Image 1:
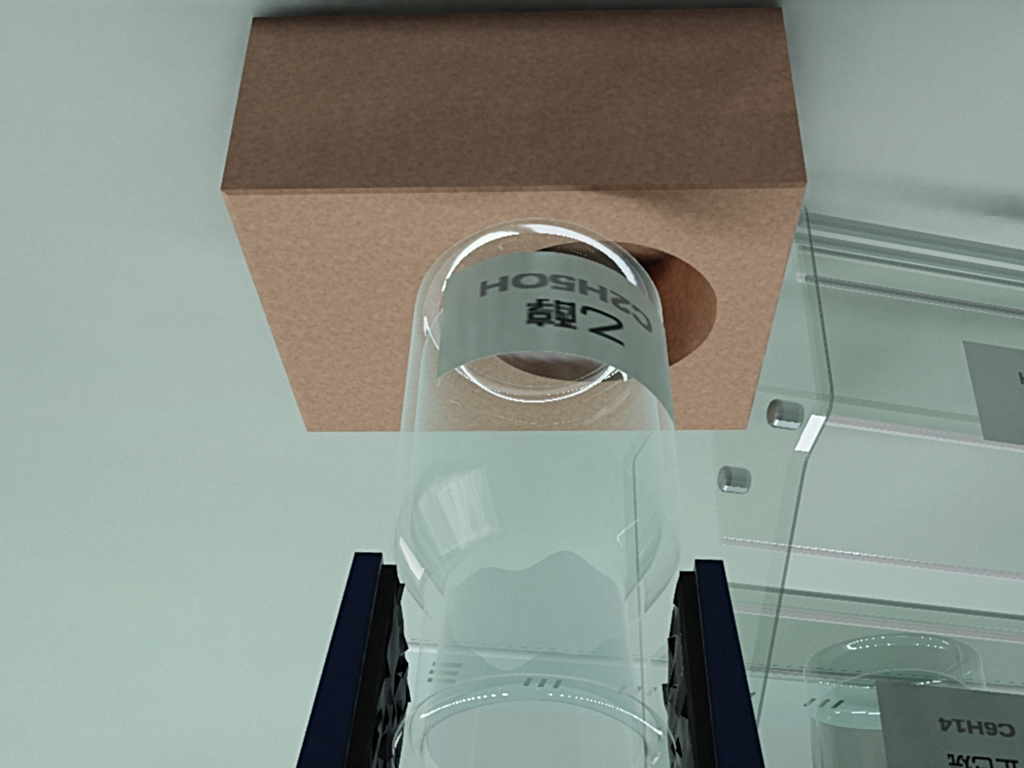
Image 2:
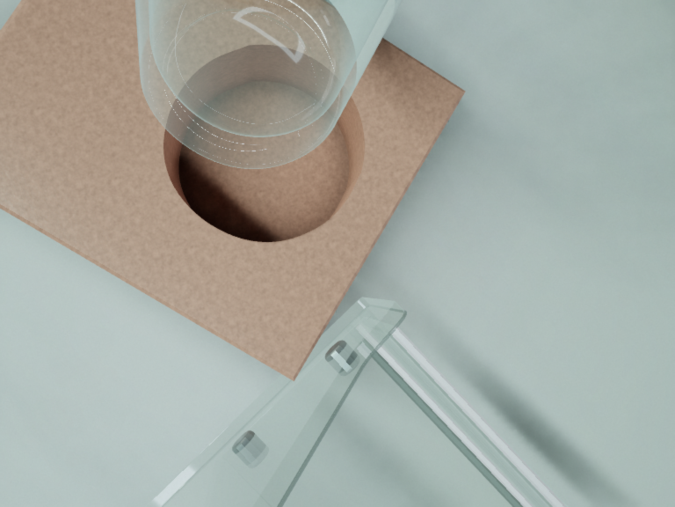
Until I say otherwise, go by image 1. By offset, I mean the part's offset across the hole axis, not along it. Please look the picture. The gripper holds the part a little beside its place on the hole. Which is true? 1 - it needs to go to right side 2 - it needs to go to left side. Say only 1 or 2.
1

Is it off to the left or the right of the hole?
left

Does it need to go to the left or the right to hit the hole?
right

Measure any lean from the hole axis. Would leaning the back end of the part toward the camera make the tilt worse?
Yes

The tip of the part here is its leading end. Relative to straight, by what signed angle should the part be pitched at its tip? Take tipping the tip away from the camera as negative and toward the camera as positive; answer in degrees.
+15°

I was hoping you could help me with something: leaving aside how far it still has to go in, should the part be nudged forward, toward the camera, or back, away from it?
back
